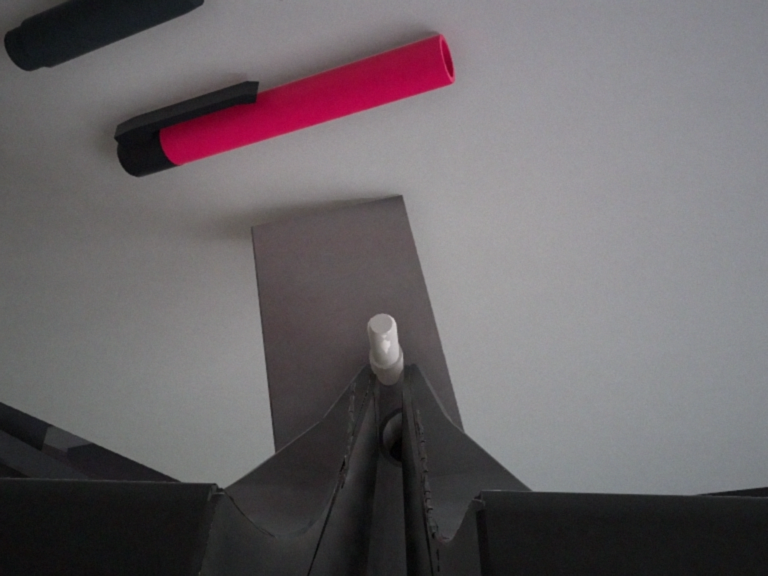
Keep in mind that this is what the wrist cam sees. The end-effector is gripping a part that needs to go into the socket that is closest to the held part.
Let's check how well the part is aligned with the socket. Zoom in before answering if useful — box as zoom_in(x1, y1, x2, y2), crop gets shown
zoom_in(270, 310, 490, 530)
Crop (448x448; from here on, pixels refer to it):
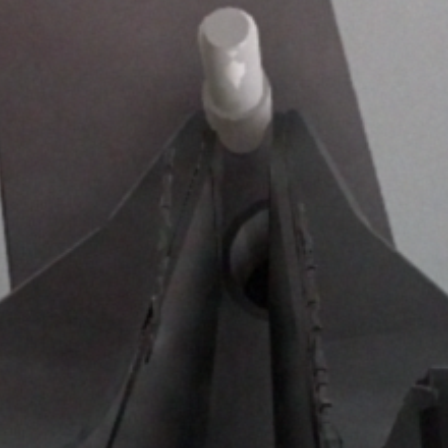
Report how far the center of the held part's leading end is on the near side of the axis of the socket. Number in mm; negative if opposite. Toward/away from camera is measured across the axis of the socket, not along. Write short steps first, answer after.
Leading end at (242, 133), socket at (285, 258)
Gap along the axis ≈ 13.0 mm
Pushed straight in, it lands at (253, 186)
Its miss has a component of 76.9 px to the far side
Scale that way ≈ 8.91 px/mm
Offset = 76.9 / 8.91 = 8.6 mm
=> -8.6
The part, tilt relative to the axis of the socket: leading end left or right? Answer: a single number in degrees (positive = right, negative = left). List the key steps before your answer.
Leading end at (242, 133)
20 mm back along its center line: (228, 38)
If it were straight, that would be at (221, 34)
The difference has a component of 6.1 px right
At about 11.36 px/mm, that's 6.1 / 11.36 = 0.5 mm
Its rear end leans asin(0.5 / 20) = 1° that way, so its leading end points left
=> -1
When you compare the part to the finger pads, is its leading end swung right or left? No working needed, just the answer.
right
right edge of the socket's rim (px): (340, 246)
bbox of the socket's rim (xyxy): [230, 205, 339, 312]
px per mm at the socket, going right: 9.6
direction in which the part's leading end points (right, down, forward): [0.07, 0.52, 0.85]
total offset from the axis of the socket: 8.8 mm
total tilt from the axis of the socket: 2°
